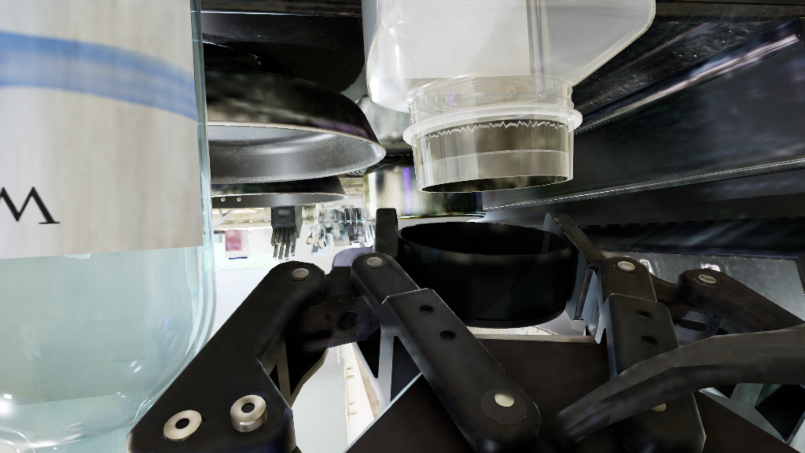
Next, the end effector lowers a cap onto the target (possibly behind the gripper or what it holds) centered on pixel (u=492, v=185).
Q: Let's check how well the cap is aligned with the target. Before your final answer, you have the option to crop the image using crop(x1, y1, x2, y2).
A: crop(270, 20, 620, 370)
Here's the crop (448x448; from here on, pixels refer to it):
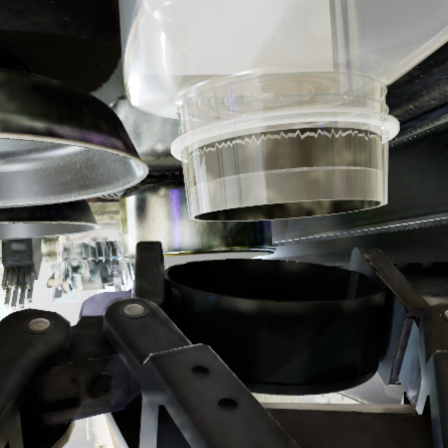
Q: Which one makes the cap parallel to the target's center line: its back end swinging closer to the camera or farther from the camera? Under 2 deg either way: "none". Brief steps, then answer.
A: If it were straight, the cap would be seen about 91° from end-on
It's seen about 101° from end-on
Its back end leans 101 - 91 = 10° farther from the camera, so its leading end points closer to the camera
So: closer
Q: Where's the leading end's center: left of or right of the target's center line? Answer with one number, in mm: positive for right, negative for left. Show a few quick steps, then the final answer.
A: Leading end at x=270, y=276, target at x=285, y=211
Gap along the axis ≈ 16.0 mm
Pushed straight on, it lands at x=266, y=212
Its miss has a component of 19.0 px left
Scale that way ≈ 4.06 px/mm
Offset = 19.0 / 4.06 = 4.7 mm
So: -4.7
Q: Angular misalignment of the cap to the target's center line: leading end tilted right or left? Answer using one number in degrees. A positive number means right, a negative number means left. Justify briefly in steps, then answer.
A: Leading end at x=270, y=276
20 mm back along its center line: x=265, y=353
If it were straight, that would be at x=275, y=356
The difference has a component of 9.8 px left
At about 4.01 px/mm, that's 9.8 / 4.01 = 2.4 mm
Its back end leans asin(2.4 / 20) = 7° that way, so its leading end points right
So: 7
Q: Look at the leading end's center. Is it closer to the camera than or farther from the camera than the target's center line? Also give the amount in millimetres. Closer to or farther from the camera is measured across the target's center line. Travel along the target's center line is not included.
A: Can't tell exactly from this view: probably between 12.0 mm closer and 1.0 mm farther. I'd look again from closer, or from another side.
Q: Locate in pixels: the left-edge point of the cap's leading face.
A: x=162, y=269
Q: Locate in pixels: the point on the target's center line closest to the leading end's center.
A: x=289, y=275
